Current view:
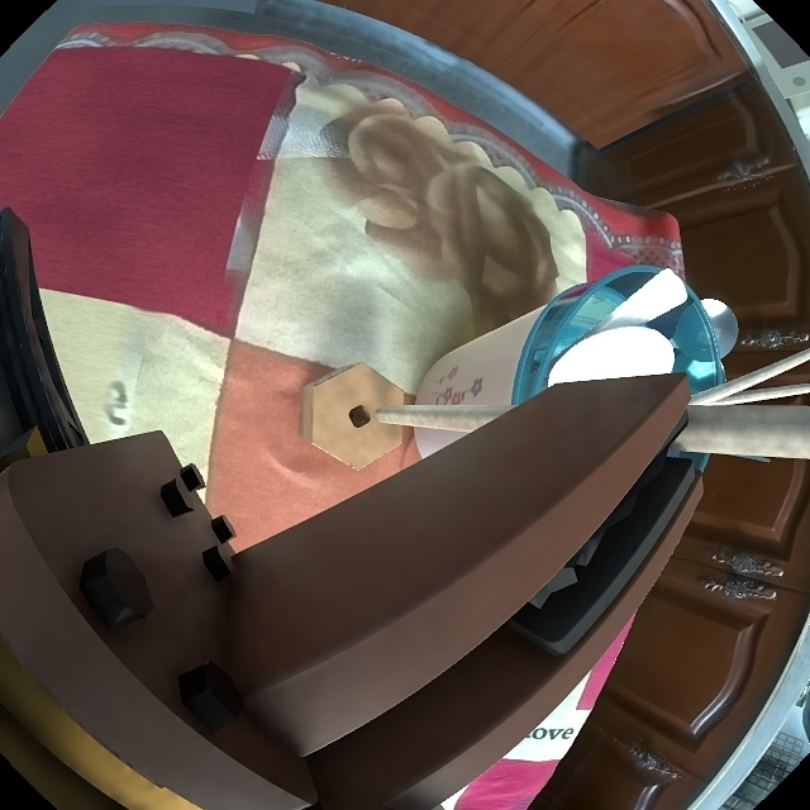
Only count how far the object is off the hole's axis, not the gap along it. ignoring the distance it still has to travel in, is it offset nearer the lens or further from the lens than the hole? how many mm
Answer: further from the lens, 8.6 mm

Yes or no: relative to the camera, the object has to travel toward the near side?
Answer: Yes

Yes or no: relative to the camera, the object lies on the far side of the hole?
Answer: Yes

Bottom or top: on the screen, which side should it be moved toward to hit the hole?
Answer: bottom
